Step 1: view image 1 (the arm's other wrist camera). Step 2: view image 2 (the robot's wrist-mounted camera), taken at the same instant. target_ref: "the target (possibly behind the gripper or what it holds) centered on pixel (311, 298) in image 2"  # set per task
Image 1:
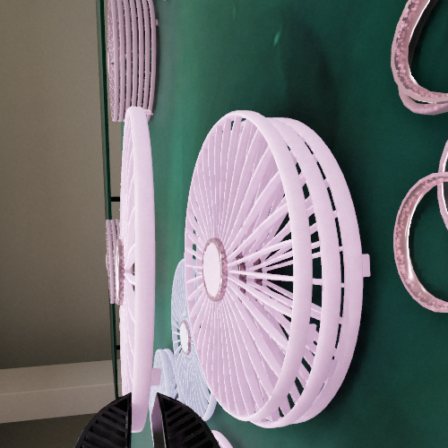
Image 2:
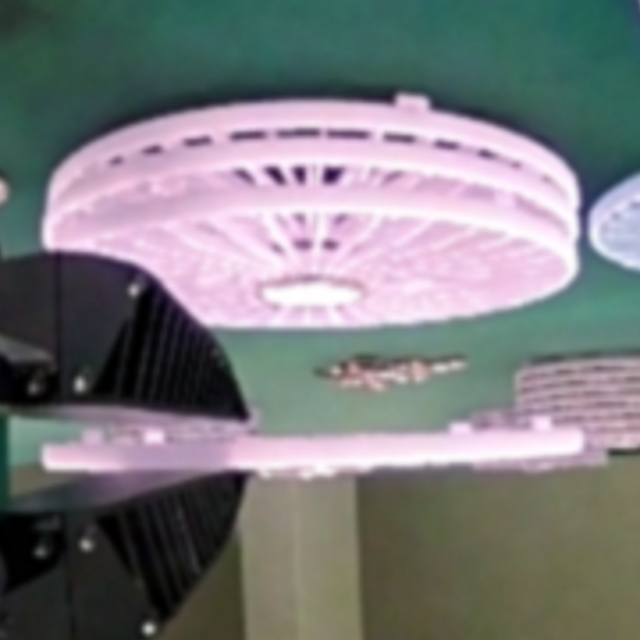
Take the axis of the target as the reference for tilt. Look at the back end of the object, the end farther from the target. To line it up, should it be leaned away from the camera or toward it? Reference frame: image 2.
Toward it
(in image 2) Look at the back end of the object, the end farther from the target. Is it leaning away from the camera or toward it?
Away
